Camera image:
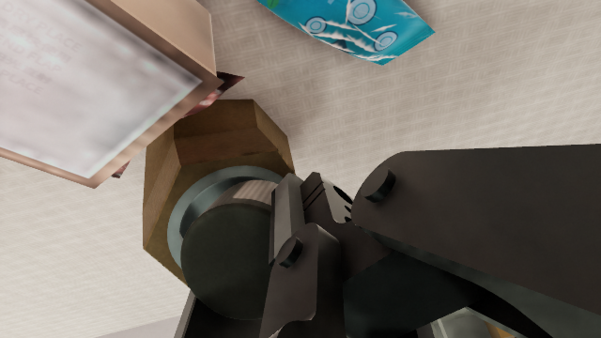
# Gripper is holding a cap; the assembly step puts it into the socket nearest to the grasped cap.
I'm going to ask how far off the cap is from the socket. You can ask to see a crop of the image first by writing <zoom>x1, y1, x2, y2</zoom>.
<zoom>140, 98, 380, 338</zoom>
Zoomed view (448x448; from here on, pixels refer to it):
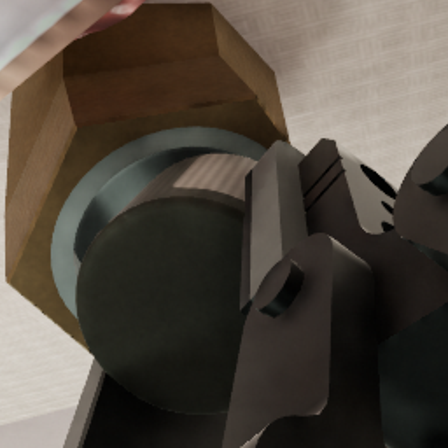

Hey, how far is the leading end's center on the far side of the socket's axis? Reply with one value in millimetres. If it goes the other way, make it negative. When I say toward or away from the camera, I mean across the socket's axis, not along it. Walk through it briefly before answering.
Leading end at (224,245), socket at (184,244)
Gap along the axis ≈ 7.3 mm
Pushed straight in, it lands at (212,222)
Its miss has a component of 6.2 px nearer to the camera
Scale that way ≈ 4.99 px/mm
Offset = 6.2 / 4.99 = 1.2 mm
Final answer: -1.2

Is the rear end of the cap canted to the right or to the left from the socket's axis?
left

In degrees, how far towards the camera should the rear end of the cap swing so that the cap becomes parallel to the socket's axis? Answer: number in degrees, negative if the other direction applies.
-20

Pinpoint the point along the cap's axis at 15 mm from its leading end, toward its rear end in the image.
(202,286)

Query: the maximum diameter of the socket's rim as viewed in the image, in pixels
217

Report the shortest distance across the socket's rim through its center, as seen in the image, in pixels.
177

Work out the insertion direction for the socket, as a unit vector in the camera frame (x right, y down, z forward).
[-0.36, -0.38, 0.85]

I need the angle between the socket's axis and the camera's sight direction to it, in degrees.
34

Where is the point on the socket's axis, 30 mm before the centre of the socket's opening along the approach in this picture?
(235,360)

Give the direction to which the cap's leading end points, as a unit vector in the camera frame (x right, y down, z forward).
[0.10, -0.23, 0.97]

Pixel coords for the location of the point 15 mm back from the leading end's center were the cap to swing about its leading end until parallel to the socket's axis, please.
(253,299)
